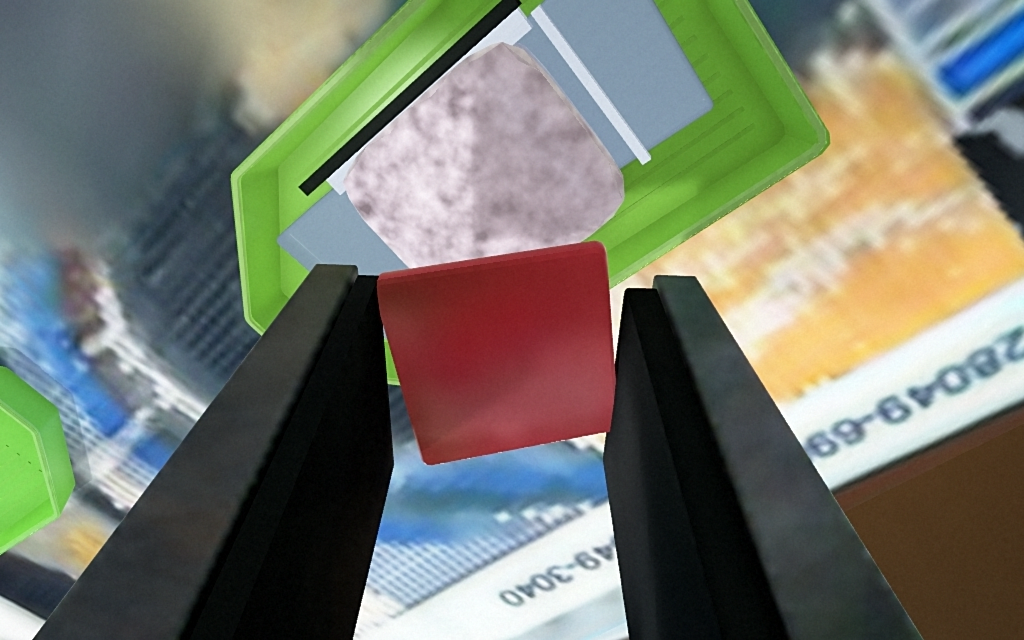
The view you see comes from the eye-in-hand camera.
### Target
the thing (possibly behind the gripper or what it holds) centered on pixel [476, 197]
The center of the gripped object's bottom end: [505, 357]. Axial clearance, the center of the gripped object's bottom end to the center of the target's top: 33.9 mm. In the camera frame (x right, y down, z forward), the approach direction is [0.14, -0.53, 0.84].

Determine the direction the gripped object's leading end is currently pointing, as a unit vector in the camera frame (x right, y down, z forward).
[0.02, -0.53, 0.85]
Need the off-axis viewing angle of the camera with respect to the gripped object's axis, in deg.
35
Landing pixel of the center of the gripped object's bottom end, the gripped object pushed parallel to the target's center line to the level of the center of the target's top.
[540, 223]
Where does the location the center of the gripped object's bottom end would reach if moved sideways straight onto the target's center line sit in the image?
[415, 322]
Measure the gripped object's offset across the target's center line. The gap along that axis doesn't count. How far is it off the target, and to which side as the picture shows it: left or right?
10 mm to the right
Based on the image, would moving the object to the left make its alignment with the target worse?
No
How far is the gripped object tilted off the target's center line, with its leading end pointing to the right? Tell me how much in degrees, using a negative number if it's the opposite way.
-6
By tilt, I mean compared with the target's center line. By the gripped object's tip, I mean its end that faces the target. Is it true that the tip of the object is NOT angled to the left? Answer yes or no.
no
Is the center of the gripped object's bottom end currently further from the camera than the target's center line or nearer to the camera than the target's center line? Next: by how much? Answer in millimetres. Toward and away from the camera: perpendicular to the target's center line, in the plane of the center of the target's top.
0 mm
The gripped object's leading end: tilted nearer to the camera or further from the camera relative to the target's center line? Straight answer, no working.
further
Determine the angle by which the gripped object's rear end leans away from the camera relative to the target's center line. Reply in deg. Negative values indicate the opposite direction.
-3
